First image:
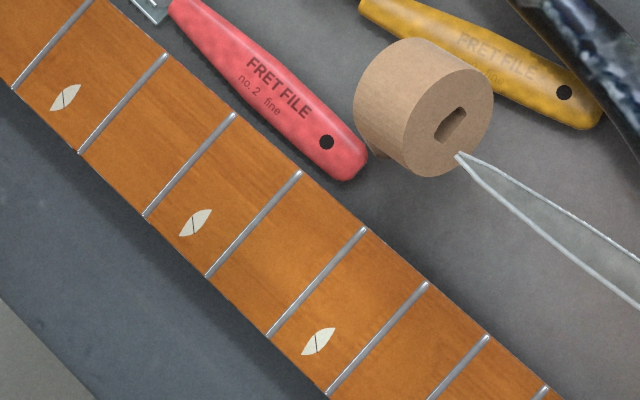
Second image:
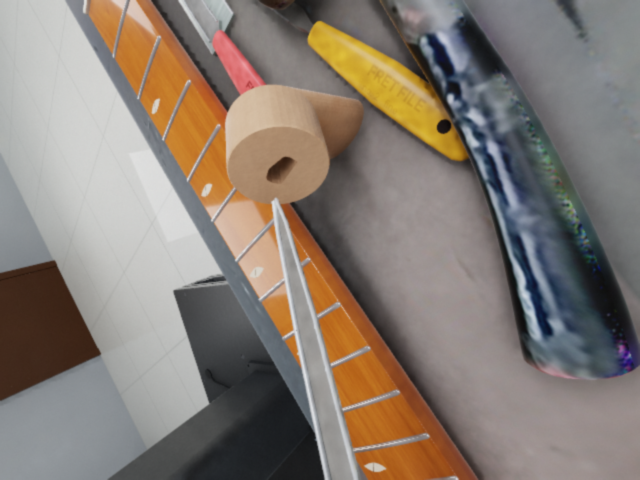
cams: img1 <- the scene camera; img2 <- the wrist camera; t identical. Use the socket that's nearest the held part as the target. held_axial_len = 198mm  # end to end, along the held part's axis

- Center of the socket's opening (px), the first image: (449, 124)
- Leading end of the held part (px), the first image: (456, 154)
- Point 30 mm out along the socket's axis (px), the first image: (524, 174)
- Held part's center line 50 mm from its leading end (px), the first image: (598, 255)
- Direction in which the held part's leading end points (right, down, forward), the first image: [-0.61, -0.52, 0.59]
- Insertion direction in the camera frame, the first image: [-0.57, -0.48, 0.66]
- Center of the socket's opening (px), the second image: (279, 170)
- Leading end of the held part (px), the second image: (274, 200)
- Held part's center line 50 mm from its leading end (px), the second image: (309, 351)
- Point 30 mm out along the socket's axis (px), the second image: (291, 242)
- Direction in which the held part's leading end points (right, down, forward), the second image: [-0.25, -0.82, 0.52]
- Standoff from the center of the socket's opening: 8.7 mm
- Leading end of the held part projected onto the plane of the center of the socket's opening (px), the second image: (272, 181)
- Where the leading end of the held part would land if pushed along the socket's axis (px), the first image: (436, 140)
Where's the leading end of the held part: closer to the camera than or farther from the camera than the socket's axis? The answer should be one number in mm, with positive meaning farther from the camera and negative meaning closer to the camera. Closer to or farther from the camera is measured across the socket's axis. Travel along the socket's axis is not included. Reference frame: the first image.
-0.5
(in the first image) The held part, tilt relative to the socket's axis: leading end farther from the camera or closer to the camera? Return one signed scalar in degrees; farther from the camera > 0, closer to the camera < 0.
-5
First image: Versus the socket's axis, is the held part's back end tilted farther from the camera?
Yes
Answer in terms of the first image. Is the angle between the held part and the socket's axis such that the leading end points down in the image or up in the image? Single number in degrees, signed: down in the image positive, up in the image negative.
-1
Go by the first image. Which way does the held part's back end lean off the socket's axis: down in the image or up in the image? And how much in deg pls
Down, 1°
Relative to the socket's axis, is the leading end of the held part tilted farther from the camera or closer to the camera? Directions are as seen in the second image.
Closer
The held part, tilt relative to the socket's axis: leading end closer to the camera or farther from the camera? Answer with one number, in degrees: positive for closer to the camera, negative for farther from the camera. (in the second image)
3
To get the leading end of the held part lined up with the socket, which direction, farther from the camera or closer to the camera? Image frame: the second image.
Closer
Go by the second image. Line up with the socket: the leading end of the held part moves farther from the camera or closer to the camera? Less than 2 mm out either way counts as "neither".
Closer
